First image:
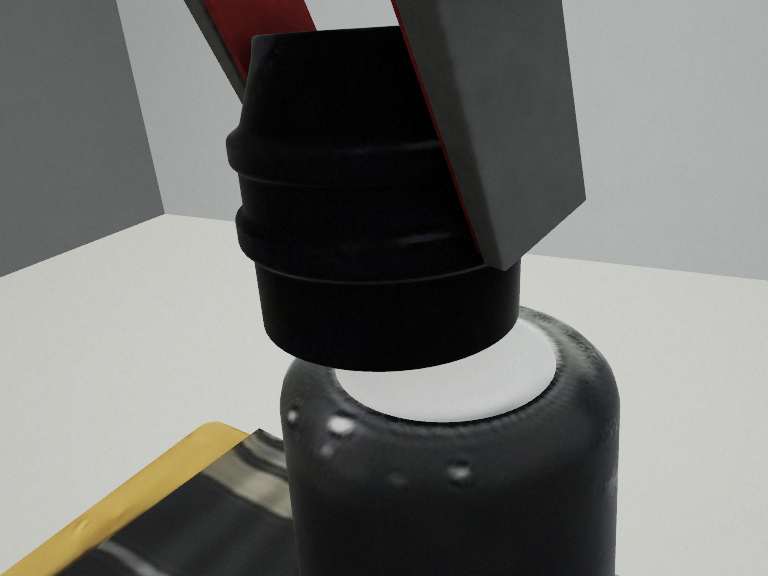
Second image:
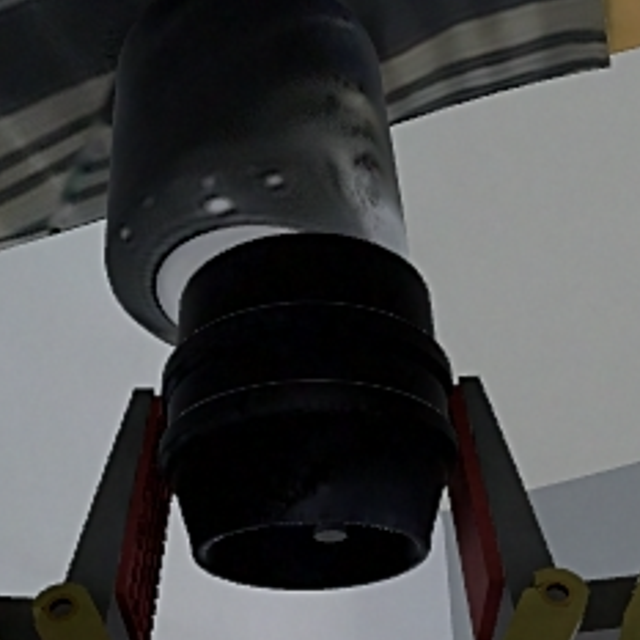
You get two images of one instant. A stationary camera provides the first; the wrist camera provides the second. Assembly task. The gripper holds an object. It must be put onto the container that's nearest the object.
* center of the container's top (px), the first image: [441, 354]
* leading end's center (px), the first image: [390, 308]
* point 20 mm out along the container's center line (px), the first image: [438, 275]
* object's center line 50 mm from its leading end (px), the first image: [377, 86]
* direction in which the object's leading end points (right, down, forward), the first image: [0.06, 0.92, 0.39]
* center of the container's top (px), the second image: [257, 294]
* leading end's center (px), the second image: [305, 311]
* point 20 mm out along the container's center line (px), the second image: [255, 362]
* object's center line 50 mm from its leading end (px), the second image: [310, 510]
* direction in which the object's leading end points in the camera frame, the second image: [-0.01, -0.82, 0.57]
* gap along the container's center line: 9.4 mm
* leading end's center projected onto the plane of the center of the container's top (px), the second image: [304, 280]
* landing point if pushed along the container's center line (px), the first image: [393, 342]
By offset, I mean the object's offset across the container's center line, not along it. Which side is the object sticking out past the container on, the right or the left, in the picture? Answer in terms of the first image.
left
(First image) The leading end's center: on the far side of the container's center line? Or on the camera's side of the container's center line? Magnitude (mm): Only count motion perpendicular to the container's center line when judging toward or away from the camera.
far side, 6.5 mm
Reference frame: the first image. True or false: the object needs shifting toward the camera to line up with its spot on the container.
True
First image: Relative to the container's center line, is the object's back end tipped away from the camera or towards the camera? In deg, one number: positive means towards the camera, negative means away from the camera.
-1.3
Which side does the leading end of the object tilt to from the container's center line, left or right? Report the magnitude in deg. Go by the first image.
left, 0.8 degrees
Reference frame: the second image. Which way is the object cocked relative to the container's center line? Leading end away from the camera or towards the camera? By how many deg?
towards, 1.4 degrees
